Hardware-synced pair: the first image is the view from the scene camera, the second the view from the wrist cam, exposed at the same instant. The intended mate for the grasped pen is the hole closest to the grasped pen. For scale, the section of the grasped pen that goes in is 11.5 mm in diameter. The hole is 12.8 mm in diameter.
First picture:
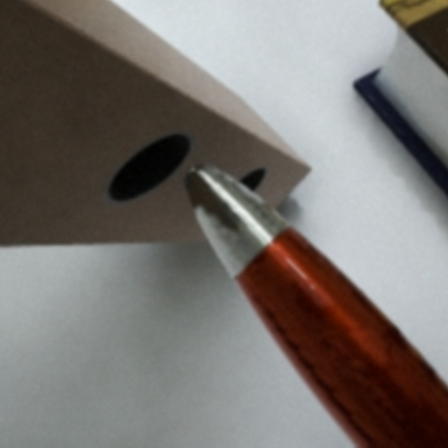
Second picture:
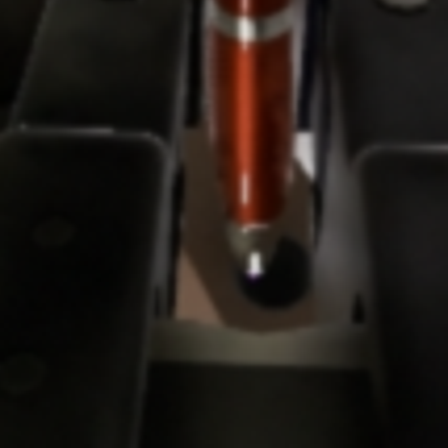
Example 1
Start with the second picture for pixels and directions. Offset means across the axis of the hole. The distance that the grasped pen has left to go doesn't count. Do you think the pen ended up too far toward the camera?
Yes
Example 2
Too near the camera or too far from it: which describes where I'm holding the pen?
Too near the camera.
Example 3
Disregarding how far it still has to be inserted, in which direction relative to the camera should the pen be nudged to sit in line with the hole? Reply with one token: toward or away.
away
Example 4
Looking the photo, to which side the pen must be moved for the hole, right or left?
Right
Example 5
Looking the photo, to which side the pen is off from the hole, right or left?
Left
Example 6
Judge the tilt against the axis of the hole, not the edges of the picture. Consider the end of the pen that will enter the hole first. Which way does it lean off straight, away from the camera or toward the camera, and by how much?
Toward the camera, 7°
